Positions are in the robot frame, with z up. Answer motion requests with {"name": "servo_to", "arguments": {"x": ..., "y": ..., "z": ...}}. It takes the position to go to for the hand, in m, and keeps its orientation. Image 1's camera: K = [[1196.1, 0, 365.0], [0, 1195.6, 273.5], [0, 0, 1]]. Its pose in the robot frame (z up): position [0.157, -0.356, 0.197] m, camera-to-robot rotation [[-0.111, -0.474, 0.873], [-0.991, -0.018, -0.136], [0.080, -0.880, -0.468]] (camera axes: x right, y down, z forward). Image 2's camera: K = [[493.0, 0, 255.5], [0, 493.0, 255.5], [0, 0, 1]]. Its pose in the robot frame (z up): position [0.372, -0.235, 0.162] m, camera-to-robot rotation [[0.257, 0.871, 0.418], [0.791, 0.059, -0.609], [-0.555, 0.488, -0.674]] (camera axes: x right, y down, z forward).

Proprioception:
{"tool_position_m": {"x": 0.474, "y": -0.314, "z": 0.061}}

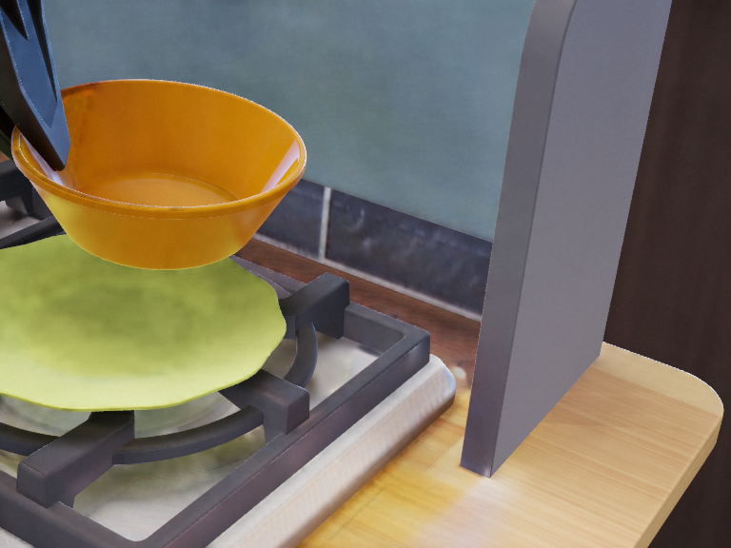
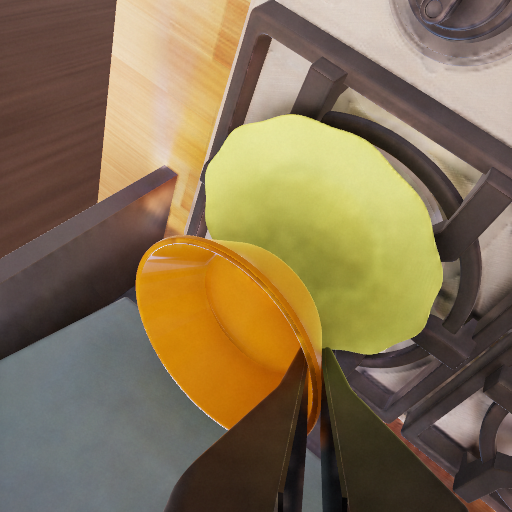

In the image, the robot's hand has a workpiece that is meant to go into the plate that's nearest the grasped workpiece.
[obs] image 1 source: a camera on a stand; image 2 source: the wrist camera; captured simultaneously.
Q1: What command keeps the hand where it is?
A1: {"name": "servo_to", "arguments": {"x": 0.474, "y": -0.314, "z": 0.061}}
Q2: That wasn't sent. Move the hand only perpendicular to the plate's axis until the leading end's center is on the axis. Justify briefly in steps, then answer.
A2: Now at {"x": 0.474, "y": -0.314, "z": 0.061}
Move by {"x": -0.013, "y": 0.009, "z": 0.000}
x: 0.474 - 0.013 = 0.461
y: -0.314 + 0.009 = -0.305
z: 0.061 + 0.000 = 0.061
Answer: {"name": "servo_to", "arguments": {"x": 0.461, "y": -0.305, "z": 0.061}}
